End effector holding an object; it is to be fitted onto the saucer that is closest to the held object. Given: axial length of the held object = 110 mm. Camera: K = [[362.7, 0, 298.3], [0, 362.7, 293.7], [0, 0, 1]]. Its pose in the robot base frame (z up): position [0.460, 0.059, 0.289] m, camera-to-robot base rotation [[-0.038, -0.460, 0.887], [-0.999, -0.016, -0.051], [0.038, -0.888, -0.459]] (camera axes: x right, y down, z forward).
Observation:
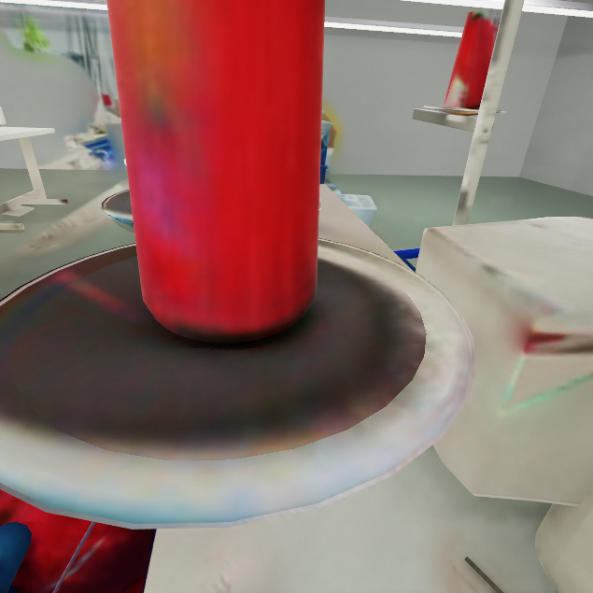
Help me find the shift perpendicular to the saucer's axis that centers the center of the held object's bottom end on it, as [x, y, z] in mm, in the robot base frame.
[2.8, -0.4, 0.0]
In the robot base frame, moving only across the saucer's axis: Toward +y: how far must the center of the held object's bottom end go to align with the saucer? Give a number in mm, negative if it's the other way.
-0.4
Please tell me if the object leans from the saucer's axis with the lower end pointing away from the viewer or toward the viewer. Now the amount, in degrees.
Away, 4 degrees
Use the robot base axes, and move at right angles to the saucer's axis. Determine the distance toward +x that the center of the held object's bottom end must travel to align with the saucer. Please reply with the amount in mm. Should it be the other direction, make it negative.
+2.8
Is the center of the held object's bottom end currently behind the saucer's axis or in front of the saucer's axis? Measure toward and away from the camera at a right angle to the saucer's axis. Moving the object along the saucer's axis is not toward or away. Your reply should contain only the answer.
In front
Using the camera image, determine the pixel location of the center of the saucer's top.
x=236, y=302
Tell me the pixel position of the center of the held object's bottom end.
x=233, y=293
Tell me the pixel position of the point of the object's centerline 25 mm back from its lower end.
x=229, y=208
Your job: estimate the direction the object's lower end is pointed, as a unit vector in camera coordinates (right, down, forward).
[-0.06, 0.85, 0.52]
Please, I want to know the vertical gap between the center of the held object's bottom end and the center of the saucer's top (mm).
4.3 mm
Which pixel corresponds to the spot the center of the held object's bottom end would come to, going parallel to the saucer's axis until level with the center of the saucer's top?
x=233, y=306
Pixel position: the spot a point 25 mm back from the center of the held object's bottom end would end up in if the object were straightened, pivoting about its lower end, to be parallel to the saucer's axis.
x=228, y=206
